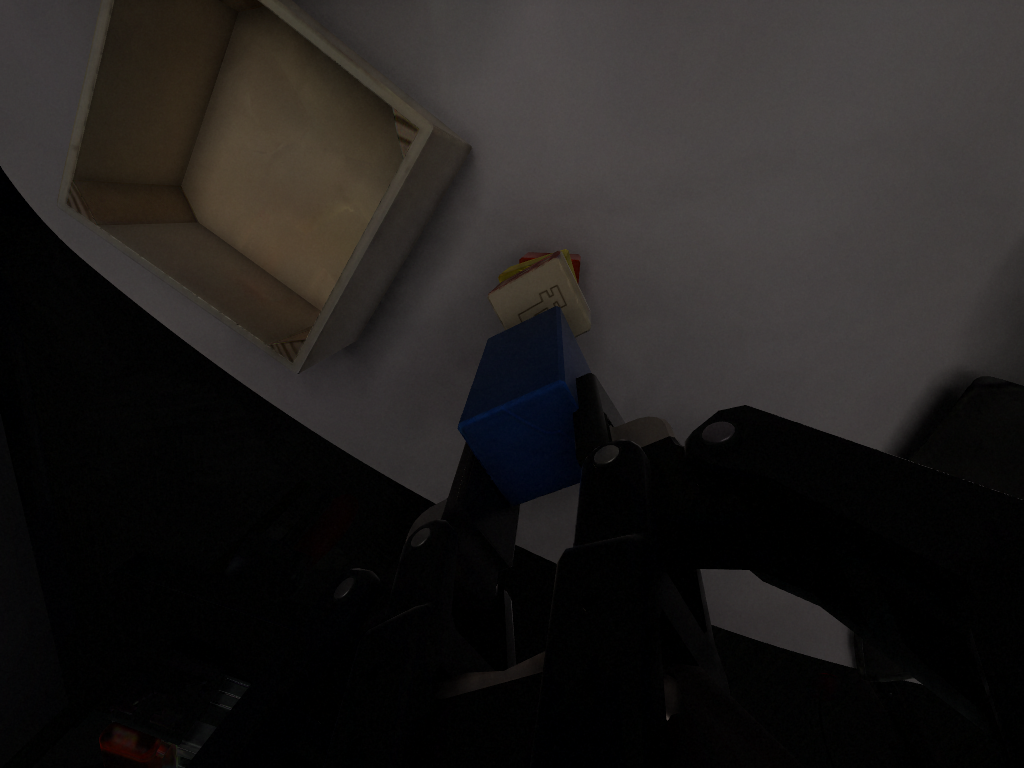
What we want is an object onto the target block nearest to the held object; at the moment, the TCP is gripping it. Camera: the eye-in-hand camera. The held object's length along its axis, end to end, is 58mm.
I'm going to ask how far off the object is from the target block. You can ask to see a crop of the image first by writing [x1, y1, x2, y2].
[400, 170, 750, 520]
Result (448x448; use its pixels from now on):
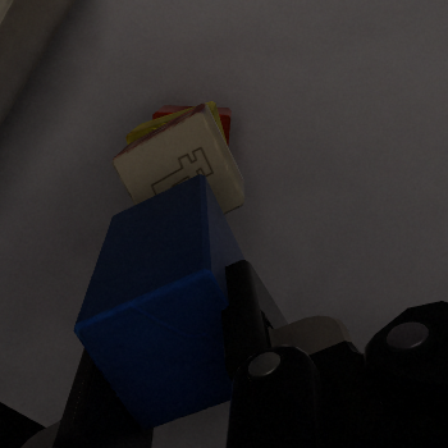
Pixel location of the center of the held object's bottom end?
[178, 238]
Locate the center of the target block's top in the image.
[177, 182]
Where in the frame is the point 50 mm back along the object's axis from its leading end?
[172, 335]
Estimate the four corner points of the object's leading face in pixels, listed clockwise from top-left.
[108, 217], [203, 171], [246, 259], [156, 297]
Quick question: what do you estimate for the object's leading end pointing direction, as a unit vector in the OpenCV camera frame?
[0.08, -0.46, 0.89]
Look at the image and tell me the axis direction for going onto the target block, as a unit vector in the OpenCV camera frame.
[0.15, -0.37, 0.92]
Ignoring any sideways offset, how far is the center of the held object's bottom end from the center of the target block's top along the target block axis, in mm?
Can't tell exactly when looking along the axis: about 0 to 10 mm. A look from the side would settle it.
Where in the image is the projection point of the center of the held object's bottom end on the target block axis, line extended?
[175, 188]
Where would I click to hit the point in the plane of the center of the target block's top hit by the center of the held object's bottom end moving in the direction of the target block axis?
[180, 230]
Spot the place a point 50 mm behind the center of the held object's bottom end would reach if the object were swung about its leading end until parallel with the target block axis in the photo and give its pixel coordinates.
[155, 315]
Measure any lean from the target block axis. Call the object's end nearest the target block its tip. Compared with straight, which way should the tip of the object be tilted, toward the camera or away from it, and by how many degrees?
Away from the camera, 4°
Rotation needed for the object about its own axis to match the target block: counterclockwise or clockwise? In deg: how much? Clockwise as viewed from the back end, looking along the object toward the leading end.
Counterclockwise, 1 deg
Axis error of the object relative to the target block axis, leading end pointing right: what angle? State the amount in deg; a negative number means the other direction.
-6
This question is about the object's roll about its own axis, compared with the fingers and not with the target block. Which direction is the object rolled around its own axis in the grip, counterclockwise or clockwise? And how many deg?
Clockwise, 3 deg
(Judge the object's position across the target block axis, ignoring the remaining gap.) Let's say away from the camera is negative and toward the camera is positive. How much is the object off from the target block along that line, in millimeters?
-13.4 mm
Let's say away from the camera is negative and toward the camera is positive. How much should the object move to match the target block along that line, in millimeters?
+13.4 mm
